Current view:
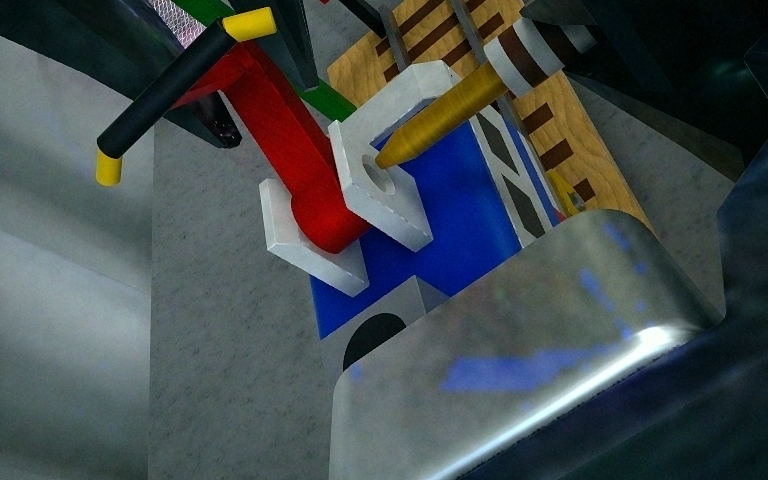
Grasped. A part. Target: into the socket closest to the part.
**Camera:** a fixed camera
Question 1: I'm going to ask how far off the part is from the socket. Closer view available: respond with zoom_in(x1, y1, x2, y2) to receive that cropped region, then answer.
zoom_in(340, 80, 500, 240)
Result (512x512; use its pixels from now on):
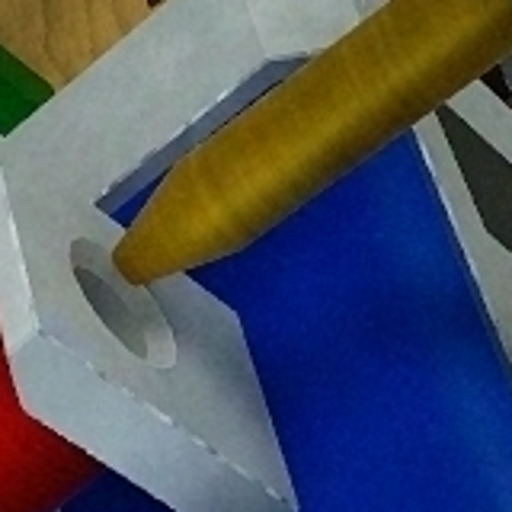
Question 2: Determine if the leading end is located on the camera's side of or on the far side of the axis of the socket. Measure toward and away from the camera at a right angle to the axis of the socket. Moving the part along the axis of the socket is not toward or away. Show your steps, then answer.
Leading end at (125, 268), socket at (121, 303)
Gap along the axis ≈ 0.4 mm
Pushed straight in, it lands at (121, 271)
Its miss has a component of 19.4 px away from the camera
Scale that way ≈ 4.52 px/mm
Offset = 19.4 / 4.52 = 4.3 mm
Answer: far side
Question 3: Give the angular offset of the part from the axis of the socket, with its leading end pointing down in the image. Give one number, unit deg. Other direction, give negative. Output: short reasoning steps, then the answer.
Leading end at (125, 268)
30 mm back along its center line: (452, 25)
If it were straight, that would be at (449, 21)
The difference has a component of 4.9 px down in the image
At about 14.41 px/mm, that's 4.9 / 14.41 = 0.3 mm
Its rear end leans asin(0.3 / 30) = 1° that way, so its leading end points up in the image
Answer: -1
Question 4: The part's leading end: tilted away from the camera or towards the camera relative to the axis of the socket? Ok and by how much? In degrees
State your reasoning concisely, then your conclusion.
If it were straight, the part would be seen about 71° from end-on
It's seen about 71° from end-on
Its rear end leans 71 - 71 = 0°
Answer: 0°
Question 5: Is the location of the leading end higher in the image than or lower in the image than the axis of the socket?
higher
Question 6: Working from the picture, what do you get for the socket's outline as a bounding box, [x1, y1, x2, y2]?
[74, 246, 166, 361]
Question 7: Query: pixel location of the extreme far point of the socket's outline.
(139, 289)
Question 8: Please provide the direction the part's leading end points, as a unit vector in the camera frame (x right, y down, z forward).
[-0.76, 0.53, 0.37]
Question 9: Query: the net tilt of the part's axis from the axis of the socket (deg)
1°
